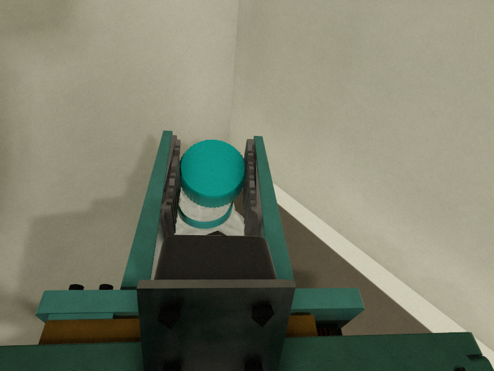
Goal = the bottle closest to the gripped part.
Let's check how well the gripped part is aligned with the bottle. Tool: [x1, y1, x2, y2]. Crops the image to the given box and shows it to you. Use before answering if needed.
[160, 100, 300, 240]
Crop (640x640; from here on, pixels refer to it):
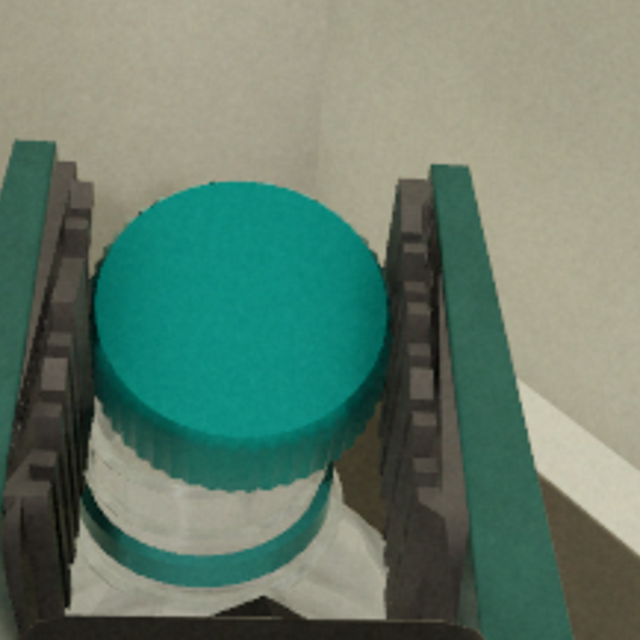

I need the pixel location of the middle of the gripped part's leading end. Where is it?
(239, 355)

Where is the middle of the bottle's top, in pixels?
(205, 396)

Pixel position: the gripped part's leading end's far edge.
(241, 228)

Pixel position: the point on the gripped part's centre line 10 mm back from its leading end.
(242, 313)

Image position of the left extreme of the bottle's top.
(76, 395)

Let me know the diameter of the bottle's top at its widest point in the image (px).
253 px

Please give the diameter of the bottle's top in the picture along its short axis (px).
181 px

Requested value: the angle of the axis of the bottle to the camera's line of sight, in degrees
44°

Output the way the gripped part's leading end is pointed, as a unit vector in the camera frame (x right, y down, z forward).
[-0.13, 0.41, 0.90]

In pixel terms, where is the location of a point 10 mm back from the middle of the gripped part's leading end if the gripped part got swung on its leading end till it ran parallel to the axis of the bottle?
(241, 287)

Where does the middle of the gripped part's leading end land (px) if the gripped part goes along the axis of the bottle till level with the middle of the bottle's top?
(238, 396)

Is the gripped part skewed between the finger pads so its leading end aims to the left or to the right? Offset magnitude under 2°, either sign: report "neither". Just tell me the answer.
neither

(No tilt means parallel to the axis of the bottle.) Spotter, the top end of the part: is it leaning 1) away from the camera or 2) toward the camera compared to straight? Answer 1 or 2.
2

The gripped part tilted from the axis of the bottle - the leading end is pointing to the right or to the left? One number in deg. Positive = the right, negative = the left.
-1
